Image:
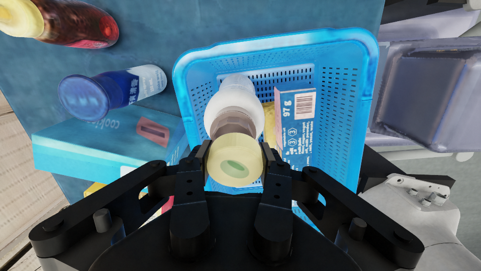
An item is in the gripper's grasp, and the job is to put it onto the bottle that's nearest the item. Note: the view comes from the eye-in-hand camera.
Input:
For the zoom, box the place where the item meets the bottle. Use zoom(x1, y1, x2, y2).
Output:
zoom(200, 90, 300, 190)
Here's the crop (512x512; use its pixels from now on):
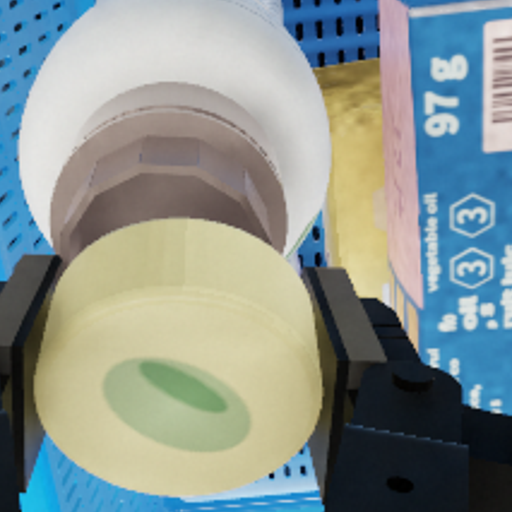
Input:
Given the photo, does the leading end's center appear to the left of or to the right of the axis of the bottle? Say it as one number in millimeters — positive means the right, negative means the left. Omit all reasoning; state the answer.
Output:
3.2
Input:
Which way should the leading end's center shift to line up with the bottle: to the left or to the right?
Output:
left
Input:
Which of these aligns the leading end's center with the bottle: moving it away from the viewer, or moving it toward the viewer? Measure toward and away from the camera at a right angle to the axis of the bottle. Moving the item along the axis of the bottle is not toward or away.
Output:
toward
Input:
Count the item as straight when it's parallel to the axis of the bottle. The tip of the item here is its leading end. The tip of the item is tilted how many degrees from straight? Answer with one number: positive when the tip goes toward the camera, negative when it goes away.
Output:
+11°
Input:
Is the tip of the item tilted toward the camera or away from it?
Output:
toward
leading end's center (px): [181, 321]
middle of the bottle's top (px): [165, 264]
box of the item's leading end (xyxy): [51, 213, 311, 413]
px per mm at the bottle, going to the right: 6.2
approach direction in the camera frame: [0.00, -0.41, 0.91]
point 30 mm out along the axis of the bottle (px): [155, 364]
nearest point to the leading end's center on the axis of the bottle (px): [163, 290]
